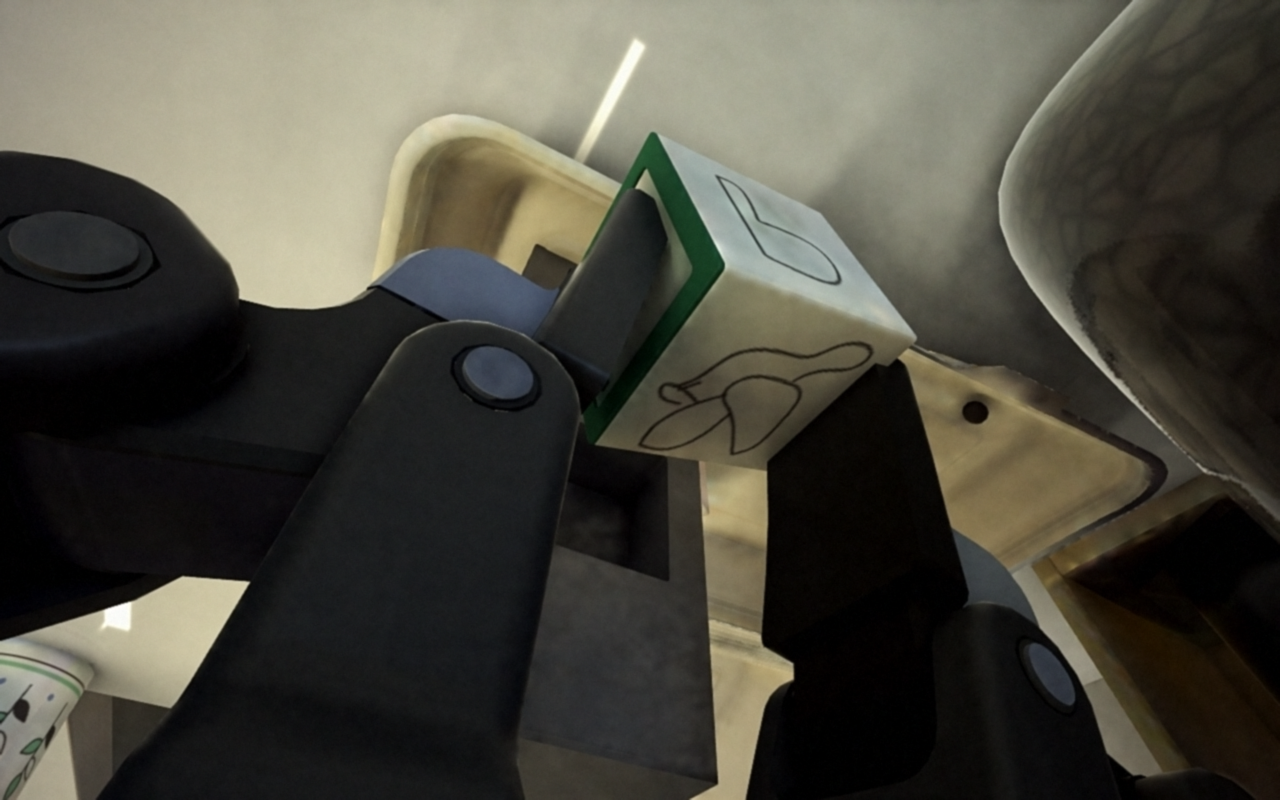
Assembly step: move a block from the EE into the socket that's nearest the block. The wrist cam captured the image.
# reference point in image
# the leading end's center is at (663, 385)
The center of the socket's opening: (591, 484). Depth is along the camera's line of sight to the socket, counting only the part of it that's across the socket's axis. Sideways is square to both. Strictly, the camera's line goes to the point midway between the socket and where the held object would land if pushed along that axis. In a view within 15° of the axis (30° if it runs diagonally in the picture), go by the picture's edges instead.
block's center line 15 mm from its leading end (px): (716, 316)
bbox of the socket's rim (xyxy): [484, 399, 669, 582]
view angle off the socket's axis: 45.2 degrees
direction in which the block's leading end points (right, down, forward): [-0.48, 0.64, 0.60]
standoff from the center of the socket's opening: 26 mm
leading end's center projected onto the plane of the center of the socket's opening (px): (594, 485)

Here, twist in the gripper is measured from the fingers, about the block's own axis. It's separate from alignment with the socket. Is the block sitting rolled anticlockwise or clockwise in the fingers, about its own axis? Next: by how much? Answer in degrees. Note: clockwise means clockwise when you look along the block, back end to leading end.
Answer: 25.6 degrees anticlockwise

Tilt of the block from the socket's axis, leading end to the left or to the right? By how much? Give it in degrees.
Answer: 2.3 degrees left

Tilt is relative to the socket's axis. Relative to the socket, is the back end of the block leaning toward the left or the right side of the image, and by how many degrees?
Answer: Toward the right side, 2.3 degrees

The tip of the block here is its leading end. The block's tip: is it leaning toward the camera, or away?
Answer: away

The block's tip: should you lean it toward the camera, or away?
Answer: toward

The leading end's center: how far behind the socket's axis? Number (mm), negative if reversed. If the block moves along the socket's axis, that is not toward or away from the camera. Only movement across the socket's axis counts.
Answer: 0

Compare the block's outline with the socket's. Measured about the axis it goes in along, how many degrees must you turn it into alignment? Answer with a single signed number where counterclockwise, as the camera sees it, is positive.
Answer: -17.5 degrees
